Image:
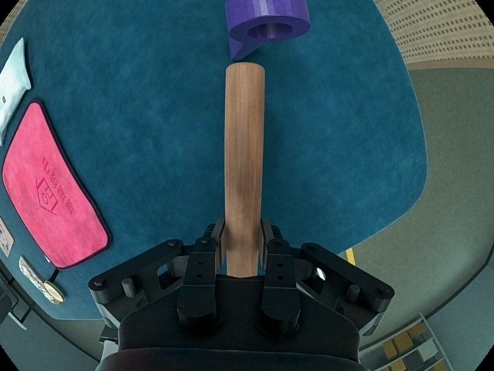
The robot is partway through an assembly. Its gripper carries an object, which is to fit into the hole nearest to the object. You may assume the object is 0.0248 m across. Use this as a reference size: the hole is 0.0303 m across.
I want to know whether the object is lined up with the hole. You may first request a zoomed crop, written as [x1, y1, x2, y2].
[120, 20, 340, 240]
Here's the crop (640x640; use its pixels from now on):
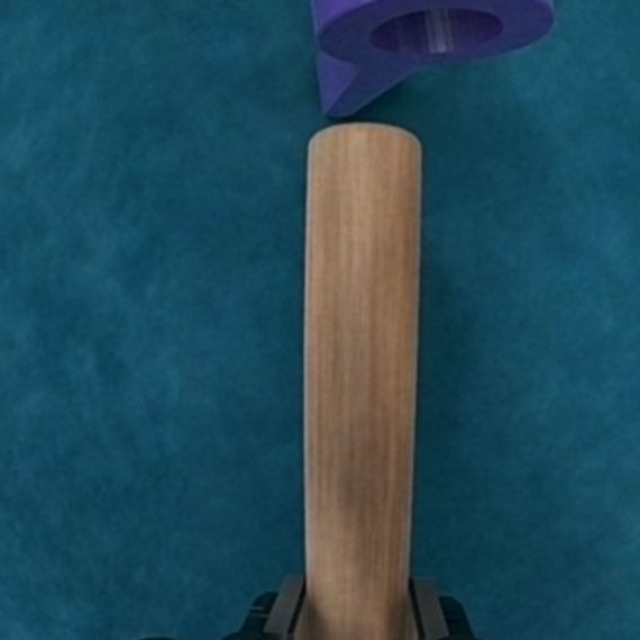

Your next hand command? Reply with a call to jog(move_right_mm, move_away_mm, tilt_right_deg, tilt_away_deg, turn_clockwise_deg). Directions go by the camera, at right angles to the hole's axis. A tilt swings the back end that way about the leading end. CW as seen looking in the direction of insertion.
jog(18.9, -0.2, 8, 7, 0)
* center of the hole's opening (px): [436, 33]
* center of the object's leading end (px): [365, 136]
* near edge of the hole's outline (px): [437, 8]
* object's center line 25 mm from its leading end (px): [362, 243]
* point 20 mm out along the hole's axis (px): [448, 112]
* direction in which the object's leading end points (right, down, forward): [0.02, -0.96, -0.27]

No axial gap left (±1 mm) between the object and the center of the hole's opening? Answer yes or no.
no
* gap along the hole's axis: 24 mm
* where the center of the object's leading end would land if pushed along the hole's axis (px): [352, 42]
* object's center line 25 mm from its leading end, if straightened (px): [379, 243]
